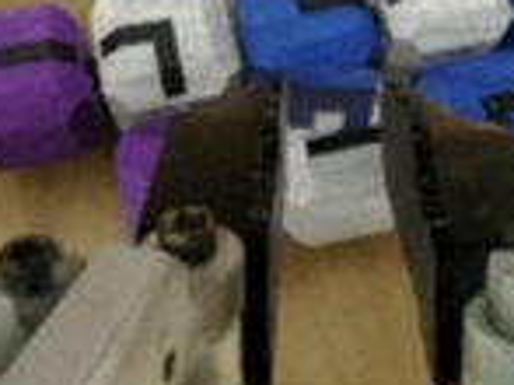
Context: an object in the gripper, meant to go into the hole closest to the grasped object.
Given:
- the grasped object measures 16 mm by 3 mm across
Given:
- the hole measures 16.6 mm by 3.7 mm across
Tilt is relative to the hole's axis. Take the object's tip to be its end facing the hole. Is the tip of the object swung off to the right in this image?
Yes.
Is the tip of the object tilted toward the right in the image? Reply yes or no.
yes
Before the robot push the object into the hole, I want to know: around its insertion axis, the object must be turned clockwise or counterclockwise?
Counterclockwise
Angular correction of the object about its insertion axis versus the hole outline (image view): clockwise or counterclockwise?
counterclockwise
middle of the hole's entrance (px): (348, 138)
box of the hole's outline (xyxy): [306, 123, 388, 154]
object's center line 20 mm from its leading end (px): (331, 84)
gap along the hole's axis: 5 mm
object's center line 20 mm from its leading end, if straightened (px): (338, 80)
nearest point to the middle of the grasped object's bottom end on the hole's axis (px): (351, 128)
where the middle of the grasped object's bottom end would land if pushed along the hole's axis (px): (325, 137)
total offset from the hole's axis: 5 mm
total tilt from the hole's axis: 4°
